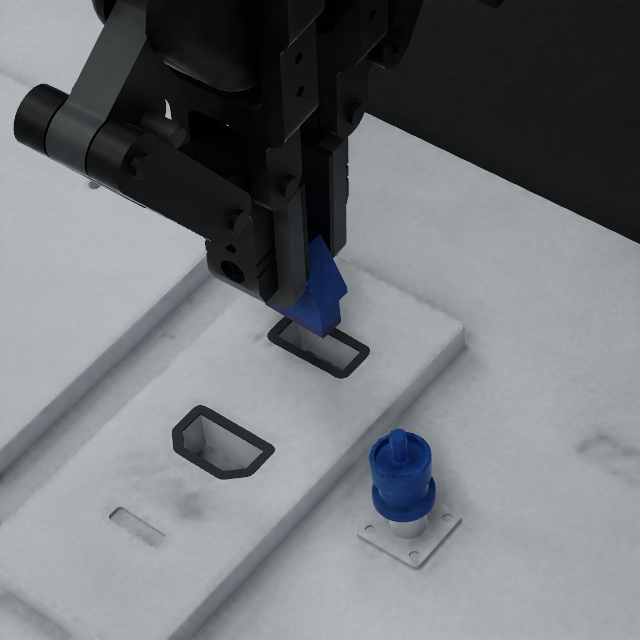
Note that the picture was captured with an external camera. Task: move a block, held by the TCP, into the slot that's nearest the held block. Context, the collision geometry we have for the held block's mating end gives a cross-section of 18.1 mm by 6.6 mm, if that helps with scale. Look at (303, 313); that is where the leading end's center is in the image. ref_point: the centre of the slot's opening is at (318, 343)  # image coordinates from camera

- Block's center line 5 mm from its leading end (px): (301, 299)
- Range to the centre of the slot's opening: 50.6 cm
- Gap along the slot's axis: 0.9 cm
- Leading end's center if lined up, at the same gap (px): (315, 317)
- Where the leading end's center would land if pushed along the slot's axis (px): (306, 339)
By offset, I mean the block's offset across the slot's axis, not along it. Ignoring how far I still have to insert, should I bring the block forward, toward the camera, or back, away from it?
I should bring it forward.
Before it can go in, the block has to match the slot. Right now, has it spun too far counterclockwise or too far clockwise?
clockwise
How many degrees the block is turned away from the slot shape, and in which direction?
2.0° clockwise
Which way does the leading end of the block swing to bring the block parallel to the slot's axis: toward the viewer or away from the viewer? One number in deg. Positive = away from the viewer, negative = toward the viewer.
-0.8
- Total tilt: 1.0°
